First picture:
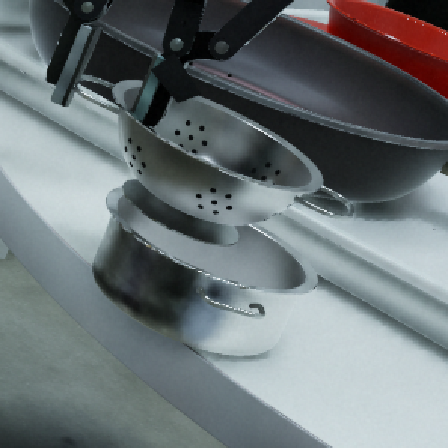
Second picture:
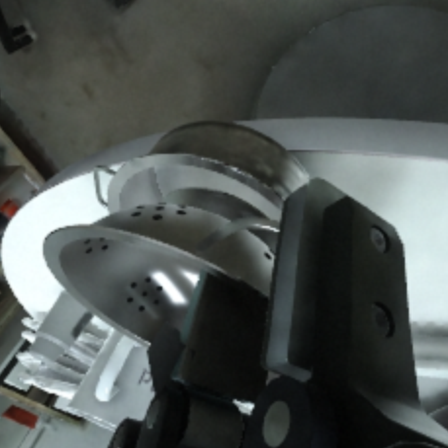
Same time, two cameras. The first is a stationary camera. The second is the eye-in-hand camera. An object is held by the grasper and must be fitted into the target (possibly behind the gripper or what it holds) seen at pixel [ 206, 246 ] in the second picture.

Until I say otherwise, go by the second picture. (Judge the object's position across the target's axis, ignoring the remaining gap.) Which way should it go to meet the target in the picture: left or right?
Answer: Left
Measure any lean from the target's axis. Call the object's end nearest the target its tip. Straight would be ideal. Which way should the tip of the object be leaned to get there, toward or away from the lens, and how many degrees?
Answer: Away from the lens, 3°
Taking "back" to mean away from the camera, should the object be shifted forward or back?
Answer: back
